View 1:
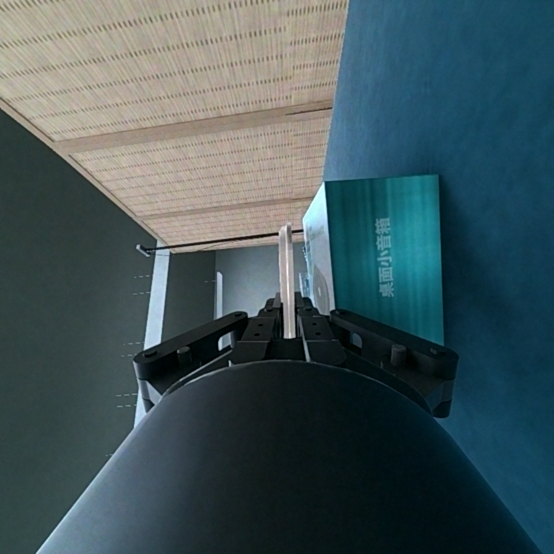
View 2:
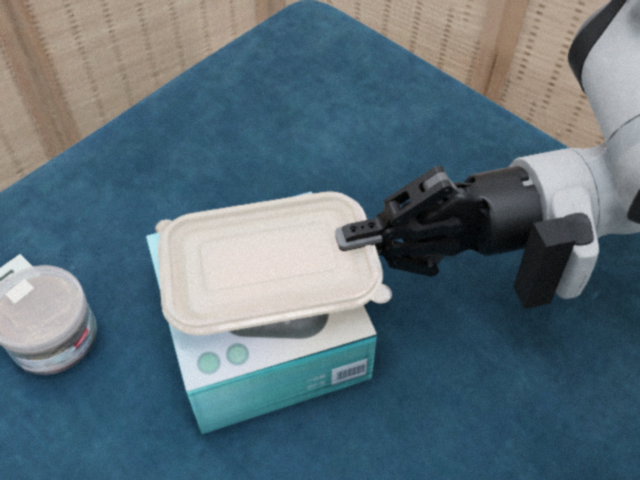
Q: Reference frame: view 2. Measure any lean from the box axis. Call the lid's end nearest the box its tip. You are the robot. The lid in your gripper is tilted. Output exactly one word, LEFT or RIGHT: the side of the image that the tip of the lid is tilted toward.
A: RIGHT
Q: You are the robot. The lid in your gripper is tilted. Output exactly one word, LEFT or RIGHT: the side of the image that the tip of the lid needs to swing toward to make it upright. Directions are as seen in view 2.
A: LEFT
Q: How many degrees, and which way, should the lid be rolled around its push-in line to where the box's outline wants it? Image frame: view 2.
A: 9° counterclockwise.
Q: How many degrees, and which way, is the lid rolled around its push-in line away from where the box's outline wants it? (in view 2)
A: 9° clockwise.
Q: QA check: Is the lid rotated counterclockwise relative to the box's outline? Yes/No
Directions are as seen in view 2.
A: No
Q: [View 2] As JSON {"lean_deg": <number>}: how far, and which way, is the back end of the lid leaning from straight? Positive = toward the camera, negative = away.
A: {"lean_deg": -4}
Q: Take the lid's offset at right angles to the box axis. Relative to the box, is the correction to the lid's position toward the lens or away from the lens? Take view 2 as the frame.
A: Toward the lens
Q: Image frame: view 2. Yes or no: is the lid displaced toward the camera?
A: No
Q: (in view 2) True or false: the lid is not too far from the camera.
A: False
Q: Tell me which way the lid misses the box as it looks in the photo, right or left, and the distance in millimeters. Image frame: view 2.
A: Right, 13 millimeters
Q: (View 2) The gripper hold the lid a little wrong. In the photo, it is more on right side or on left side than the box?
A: Right side
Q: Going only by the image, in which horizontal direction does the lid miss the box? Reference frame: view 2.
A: Rightward
